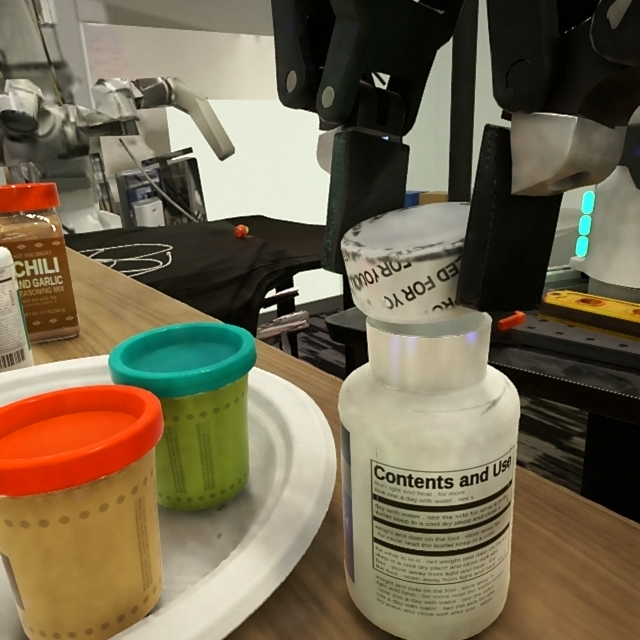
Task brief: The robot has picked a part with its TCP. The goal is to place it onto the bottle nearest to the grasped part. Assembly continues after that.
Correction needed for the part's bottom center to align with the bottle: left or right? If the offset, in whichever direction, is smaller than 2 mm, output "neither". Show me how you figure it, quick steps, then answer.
Bottom at (429, 291), bottle at (427, 317)
Gap along the axis ≈ 6.1 mm
Pushed straight on, it lands at (429, 315)
Its miss has a component of 1.9 px right
Scale that way ≈ 4.04 px/mm
Offset = 1.9 / 4.04 = 0.5 mm
Final answer: neither
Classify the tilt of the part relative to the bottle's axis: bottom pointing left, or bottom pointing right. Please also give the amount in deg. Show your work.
Bottom at (429, 291)
10 mm back along its center line: (424, 254)
If it were straight, that would be at (430, 252)
The difference has a component of 5.3 px left
At about 4.16 px/mm, that's 5.3 / 4.16 = 1.3 mm
Its top leans asin(1.3 / 10) = 7° that way, so its bottom points right
Final answer: Right, 7 deg
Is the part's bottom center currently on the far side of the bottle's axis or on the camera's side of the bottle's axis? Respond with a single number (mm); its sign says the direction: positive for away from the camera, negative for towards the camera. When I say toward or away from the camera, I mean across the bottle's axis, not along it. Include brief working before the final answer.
Bottom at (429, 291), bottle at (427, 317)
Gap along the axis ≈ 6.1 mm
Pushed straight on, it lands at (429, 315)
Its miss has a component of 2.5 px away from the camera
Scale that way ≈ 1.16 px/mm
Offset = 2.5 / 1.16 = 2.2 mm
Final answer: 2.2
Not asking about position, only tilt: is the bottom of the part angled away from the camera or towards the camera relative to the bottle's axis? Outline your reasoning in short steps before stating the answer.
Bottom at (429, 291)
10 mm back along its center line: (424, 254)
If it were straight, that would be at (430, 252)
The difference has a component of 1.2 px towards the camera
At about 0.78 px/mm, that's 1.2 / 0.78 = 1.5 mm
Its top leans asin(1.5 / 10) = 9° that way, so its bottom points away from the camera
Final answer: Away
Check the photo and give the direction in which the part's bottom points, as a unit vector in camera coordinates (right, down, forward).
[0.20, 0.89, 0.42]
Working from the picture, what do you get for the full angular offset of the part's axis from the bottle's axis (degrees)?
12 deg
